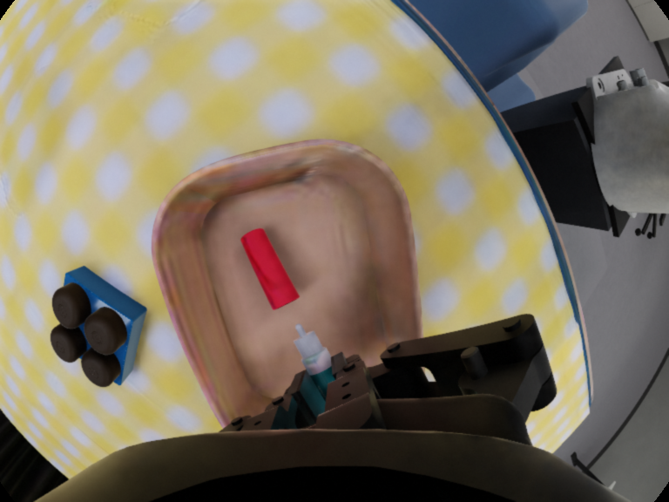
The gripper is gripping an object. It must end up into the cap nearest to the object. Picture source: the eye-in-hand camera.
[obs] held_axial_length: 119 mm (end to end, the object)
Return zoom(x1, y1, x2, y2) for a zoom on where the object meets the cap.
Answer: zoom(230, 260, 370, 400)
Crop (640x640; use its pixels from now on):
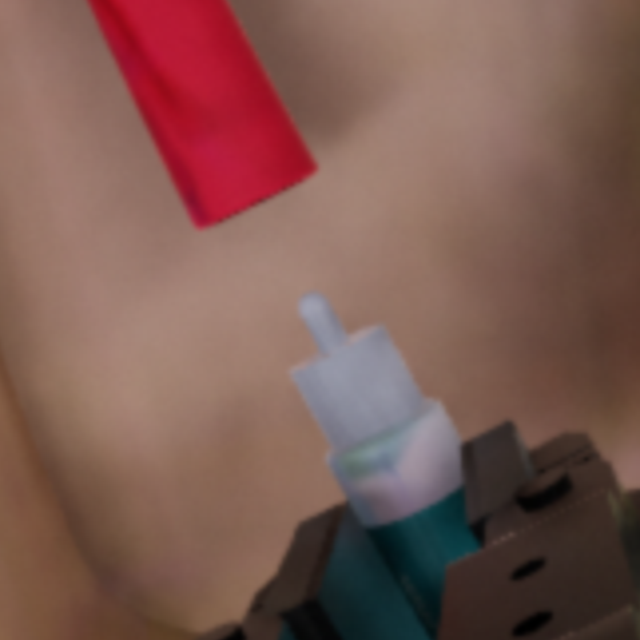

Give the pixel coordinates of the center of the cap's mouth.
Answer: (259, 201)

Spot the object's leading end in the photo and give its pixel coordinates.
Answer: (306, 292)

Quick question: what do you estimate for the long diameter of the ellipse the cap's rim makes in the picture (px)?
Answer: 117 px

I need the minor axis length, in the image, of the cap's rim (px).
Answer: 3 px

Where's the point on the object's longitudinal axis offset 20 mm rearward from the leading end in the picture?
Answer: (387, 441)

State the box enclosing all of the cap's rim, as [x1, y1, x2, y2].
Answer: [207, 174, 310, 227]

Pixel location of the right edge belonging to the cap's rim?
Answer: (311, 174)

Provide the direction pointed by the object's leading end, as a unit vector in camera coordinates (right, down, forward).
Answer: [-0.47, -0.87, 0.13]

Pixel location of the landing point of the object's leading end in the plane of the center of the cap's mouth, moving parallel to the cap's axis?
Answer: (258, 201)

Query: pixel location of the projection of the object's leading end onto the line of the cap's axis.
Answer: (307, 292)
